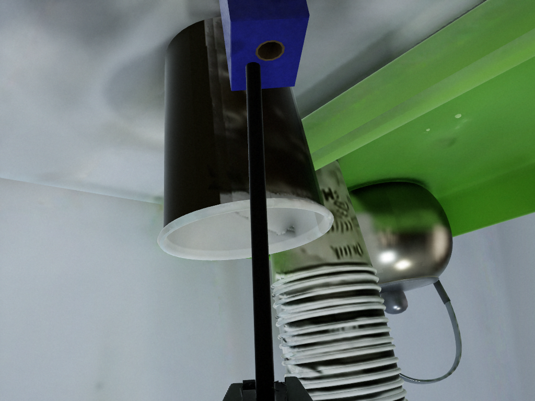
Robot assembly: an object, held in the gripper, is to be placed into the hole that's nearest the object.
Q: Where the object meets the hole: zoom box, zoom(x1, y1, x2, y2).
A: zoom(140, 0, 370, 230)
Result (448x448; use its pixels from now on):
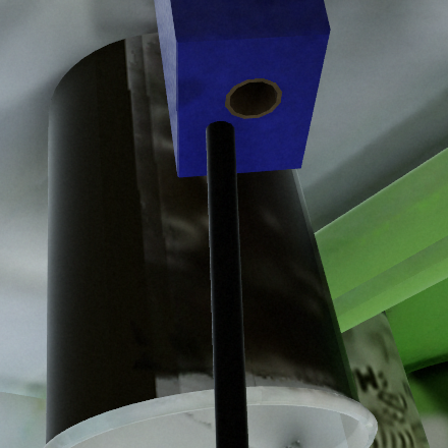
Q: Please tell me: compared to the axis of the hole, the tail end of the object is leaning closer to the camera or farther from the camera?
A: farther
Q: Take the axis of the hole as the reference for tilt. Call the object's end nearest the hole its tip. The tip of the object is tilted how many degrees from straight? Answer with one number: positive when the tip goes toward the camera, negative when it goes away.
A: +2°
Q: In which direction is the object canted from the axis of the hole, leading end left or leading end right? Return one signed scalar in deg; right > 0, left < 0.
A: 6
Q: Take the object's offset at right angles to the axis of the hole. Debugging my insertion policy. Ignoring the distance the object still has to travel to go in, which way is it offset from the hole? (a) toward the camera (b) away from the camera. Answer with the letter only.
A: a
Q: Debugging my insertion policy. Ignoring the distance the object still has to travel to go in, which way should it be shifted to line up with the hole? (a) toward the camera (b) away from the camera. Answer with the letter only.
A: b
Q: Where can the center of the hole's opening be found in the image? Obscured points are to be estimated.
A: (253, 99)
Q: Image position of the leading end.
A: (220, 130)
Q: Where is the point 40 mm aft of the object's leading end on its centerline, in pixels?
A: (230, 389)
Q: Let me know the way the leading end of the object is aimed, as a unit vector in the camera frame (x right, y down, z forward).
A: [-0.04, -0.95, 0.32]
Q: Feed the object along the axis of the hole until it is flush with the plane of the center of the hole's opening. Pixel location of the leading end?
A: (211, 73)
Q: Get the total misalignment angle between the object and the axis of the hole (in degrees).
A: 6°
